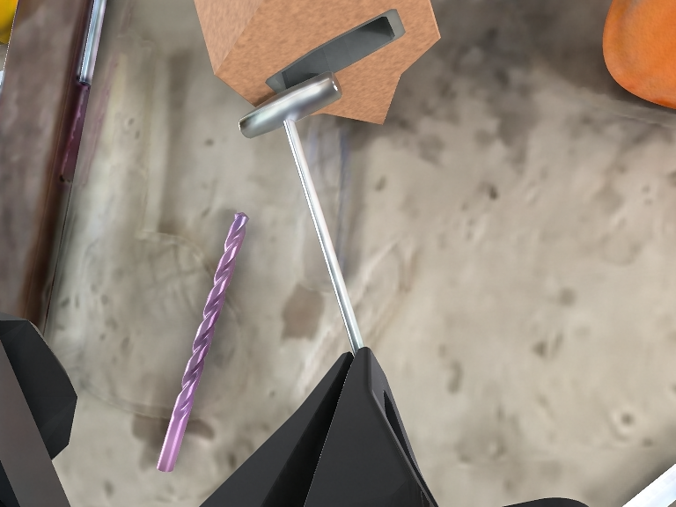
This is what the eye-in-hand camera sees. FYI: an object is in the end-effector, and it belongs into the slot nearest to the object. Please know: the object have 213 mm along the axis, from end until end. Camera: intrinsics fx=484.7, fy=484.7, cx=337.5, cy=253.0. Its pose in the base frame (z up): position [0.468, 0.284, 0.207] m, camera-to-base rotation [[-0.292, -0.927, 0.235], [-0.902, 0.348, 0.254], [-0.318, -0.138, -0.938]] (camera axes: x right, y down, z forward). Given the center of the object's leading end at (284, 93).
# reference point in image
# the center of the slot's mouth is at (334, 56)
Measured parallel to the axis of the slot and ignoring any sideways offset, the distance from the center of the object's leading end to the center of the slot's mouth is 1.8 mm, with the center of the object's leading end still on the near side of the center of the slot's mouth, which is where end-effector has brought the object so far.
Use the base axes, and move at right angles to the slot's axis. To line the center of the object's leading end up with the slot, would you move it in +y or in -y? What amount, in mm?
-y, 21.4 mm

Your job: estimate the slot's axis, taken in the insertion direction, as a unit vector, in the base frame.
[1.00, 0.00, 0.00]

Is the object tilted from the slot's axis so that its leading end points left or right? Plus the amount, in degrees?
0°

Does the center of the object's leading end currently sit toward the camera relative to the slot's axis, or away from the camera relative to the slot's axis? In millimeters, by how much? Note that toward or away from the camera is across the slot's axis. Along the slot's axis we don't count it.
Away, 7.8 mm

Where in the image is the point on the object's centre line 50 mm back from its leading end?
(325, 221)

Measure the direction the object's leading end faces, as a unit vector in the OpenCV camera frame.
[-0.30, -0.93, 0.22]

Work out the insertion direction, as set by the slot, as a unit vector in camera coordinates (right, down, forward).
[-0.29, -0.93, 0.23]

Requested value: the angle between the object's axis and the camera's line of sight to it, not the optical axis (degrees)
58°

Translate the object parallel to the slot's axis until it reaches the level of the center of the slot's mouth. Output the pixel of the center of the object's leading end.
(283, 88)
